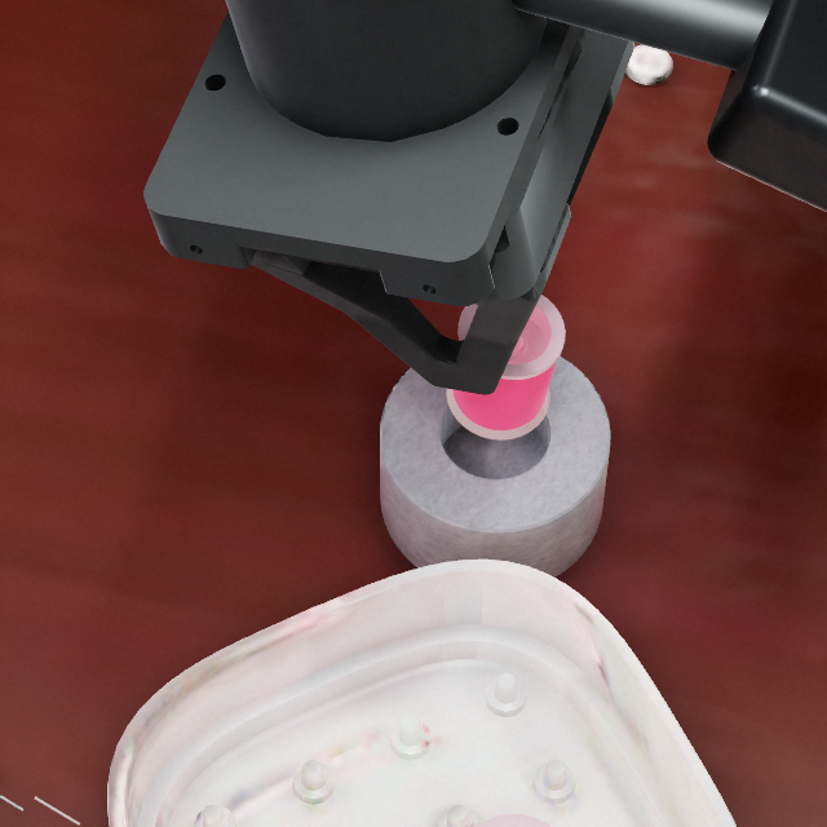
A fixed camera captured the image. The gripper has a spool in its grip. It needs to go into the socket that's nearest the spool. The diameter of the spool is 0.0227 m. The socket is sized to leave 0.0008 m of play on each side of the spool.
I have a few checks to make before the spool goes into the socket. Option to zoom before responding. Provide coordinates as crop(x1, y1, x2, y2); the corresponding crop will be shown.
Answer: crop(380, 300, 610, 530)
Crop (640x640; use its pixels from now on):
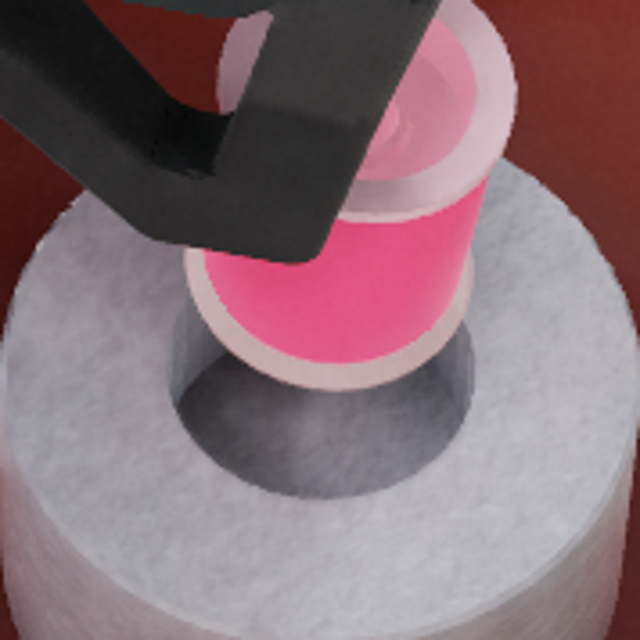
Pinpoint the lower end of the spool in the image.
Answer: (328, 267)
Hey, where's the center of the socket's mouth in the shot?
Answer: (321, 367)
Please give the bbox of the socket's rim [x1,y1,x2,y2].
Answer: [166, 237, 475, 499]
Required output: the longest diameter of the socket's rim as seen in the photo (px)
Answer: 310
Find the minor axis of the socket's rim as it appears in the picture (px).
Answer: 259
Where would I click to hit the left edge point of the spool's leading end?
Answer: (183, 253)
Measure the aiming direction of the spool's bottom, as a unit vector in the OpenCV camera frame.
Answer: [-0.08, 0.49, 0.87]
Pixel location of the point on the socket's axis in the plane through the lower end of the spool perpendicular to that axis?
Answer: (323, 324)
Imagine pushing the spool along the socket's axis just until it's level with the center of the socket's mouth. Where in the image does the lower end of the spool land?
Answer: (325, 310)
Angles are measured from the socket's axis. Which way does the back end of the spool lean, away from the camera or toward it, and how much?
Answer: Toward the camera, 3 degrees.
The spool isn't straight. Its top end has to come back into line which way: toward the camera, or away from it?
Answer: away
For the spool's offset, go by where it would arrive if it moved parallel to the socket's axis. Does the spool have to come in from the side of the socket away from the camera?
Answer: Yes
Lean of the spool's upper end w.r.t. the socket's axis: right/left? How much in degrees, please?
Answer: 5 deg right
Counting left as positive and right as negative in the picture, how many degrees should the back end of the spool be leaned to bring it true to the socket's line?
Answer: 5°
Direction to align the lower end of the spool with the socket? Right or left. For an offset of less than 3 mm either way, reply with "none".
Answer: none
